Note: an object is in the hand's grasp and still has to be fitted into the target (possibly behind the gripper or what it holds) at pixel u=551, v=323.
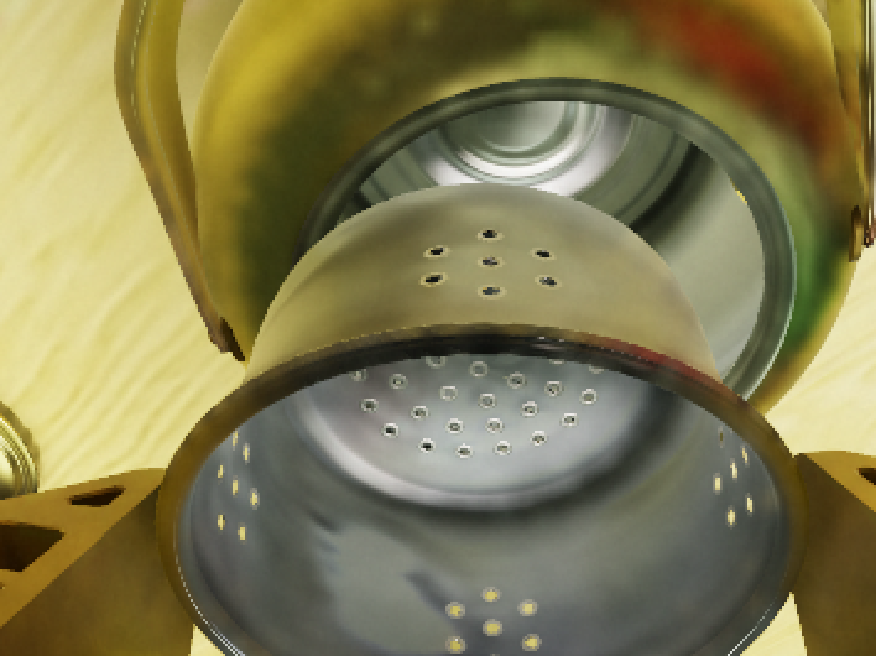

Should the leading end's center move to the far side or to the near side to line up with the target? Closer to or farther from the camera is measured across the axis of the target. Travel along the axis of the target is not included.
near side
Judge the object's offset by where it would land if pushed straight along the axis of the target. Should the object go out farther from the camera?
No
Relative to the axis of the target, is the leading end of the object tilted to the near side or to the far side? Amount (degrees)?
far side, 4°
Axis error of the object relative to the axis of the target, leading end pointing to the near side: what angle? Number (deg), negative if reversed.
-4
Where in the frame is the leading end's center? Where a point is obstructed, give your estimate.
(481, 367)
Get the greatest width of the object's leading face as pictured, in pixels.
395 px
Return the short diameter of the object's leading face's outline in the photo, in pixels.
315 px
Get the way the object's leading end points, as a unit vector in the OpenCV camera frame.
[-0.05, -0.48, 0.88]
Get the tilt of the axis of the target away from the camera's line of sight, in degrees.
39°
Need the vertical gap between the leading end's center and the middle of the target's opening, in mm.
5 mm
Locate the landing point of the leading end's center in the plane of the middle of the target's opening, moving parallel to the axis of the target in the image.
(480, 346)
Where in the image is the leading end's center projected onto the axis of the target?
(554, 343)
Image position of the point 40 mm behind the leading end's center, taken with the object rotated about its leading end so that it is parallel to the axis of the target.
(490, 592)
